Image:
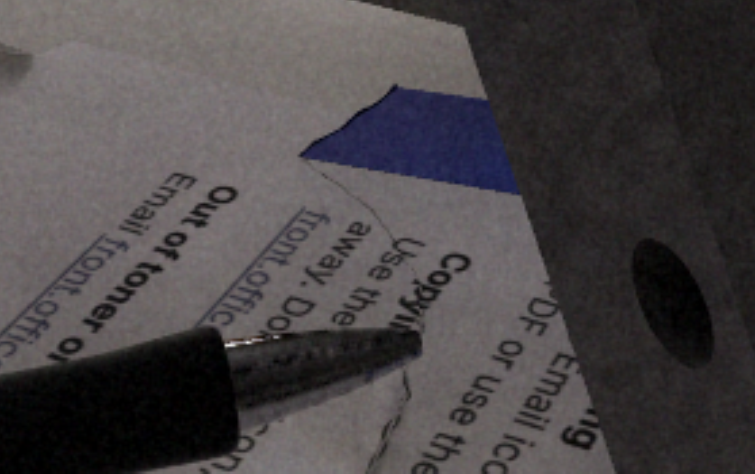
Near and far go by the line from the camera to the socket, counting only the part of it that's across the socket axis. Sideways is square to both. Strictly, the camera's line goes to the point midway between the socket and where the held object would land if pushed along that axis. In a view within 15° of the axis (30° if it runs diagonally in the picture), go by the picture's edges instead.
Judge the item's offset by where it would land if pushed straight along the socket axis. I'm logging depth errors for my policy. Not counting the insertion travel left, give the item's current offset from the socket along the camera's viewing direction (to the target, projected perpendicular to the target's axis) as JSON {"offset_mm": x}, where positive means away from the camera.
{"offset_mm": -5}
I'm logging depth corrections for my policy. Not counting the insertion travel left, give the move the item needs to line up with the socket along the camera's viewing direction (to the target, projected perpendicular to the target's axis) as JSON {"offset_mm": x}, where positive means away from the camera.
{"offset_mm": 5}
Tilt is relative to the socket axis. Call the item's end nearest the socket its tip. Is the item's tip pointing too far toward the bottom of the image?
Yes
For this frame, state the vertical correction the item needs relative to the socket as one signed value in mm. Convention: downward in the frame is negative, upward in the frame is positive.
-7 mm
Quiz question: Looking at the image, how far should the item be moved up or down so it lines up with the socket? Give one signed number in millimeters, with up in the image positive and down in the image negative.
-7 mm
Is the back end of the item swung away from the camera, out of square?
Yes
